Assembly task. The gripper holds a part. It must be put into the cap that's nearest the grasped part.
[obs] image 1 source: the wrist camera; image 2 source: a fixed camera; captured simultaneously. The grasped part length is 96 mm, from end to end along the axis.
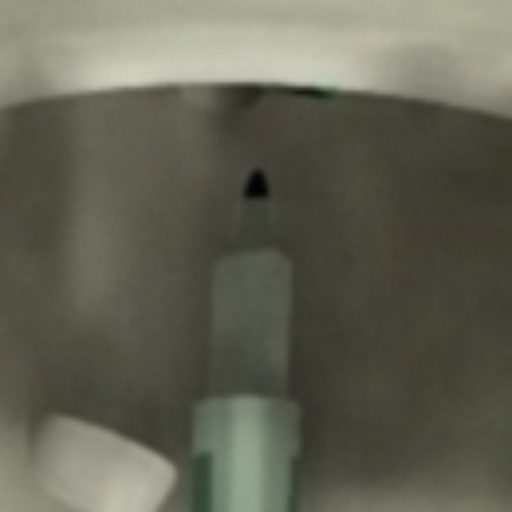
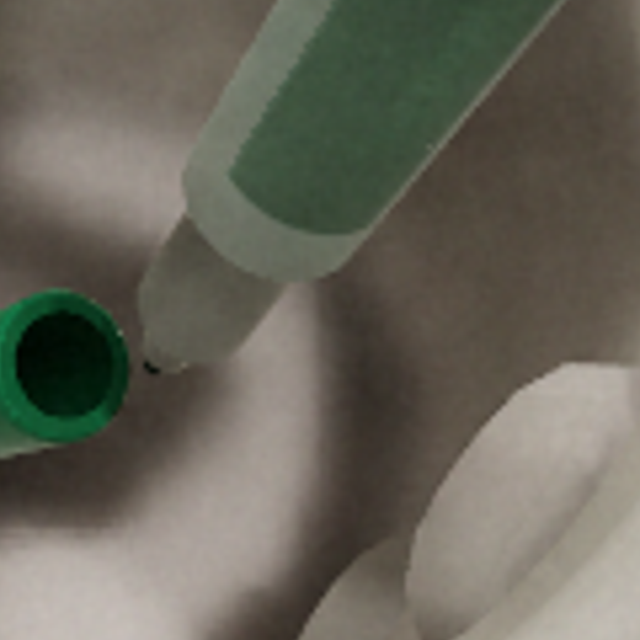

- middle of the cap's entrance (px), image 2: (64, 364)
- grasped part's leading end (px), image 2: (151, 368)
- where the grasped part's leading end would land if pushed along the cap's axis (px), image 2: (102, 382)
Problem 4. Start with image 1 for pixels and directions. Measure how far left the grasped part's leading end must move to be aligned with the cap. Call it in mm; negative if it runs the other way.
0
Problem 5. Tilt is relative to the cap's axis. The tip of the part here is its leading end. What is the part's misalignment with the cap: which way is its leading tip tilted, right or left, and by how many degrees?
Left, 13 degrees
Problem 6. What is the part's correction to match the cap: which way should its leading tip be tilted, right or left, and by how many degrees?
Right, 13 degrees
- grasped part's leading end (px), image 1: (257, 169)
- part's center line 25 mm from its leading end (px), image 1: (245, 445)
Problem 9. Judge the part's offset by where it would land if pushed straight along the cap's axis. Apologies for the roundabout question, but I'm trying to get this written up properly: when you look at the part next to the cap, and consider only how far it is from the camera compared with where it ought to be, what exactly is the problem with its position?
It's too far from the camera
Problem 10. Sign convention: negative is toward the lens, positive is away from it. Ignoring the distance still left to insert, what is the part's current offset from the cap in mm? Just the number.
3
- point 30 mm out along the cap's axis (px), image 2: (315, 286)
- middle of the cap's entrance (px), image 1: (282, 84)
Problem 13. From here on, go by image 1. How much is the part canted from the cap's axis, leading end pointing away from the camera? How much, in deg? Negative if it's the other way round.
+14
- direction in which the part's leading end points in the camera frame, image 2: [-0.26, 0.52, 0.82]
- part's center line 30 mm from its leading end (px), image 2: (338, 105)
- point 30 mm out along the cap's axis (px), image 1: (191, 420)
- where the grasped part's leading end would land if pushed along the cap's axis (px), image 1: (279, 87)
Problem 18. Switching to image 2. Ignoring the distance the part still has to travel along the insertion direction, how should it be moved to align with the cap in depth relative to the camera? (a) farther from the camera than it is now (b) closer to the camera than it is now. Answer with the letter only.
b
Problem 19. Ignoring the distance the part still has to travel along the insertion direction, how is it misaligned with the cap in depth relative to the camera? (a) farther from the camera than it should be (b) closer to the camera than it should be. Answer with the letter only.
a
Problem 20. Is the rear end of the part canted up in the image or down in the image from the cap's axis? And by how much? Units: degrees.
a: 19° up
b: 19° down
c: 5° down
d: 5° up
a
